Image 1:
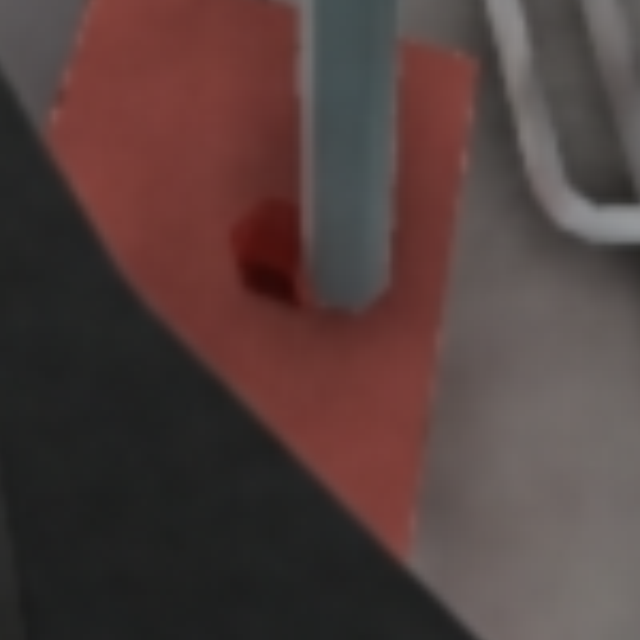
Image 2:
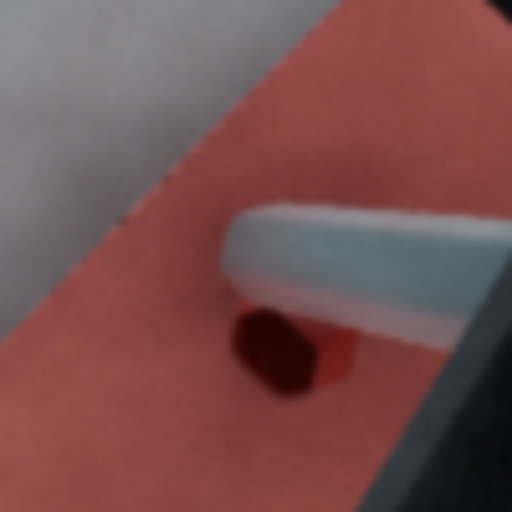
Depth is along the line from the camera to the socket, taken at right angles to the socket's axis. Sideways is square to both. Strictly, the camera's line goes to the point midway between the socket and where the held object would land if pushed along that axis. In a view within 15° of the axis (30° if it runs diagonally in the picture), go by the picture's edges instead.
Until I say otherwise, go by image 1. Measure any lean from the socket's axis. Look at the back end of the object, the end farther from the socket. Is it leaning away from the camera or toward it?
Away

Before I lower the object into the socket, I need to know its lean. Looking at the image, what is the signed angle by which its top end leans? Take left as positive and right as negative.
15°

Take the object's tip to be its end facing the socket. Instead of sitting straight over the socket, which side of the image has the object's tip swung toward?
Right

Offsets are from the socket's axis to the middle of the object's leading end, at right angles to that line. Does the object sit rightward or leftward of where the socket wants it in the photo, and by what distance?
Rightward, 6.5 mm

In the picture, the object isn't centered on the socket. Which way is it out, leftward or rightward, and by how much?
Rightward, 6.5 mm
